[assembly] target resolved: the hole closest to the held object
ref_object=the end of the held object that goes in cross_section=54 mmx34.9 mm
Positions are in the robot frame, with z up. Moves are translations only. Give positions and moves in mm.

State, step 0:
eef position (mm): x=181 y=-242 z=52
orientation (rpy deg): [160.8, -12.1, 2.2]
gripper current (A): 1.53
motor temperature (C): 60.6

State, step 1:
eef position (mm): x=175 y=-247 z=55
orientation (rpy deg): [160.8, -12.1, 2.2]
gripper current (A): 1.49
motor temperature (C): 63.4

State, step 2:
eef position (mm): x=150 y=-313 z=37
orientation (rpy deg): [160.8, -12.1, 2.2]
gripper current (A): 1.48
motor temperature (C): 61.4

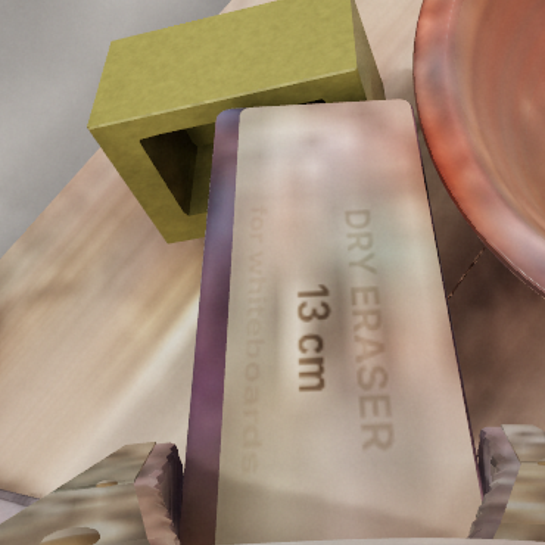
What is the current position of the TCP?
x=150 y=-313 z=37

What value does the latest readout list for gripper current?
1.48 A
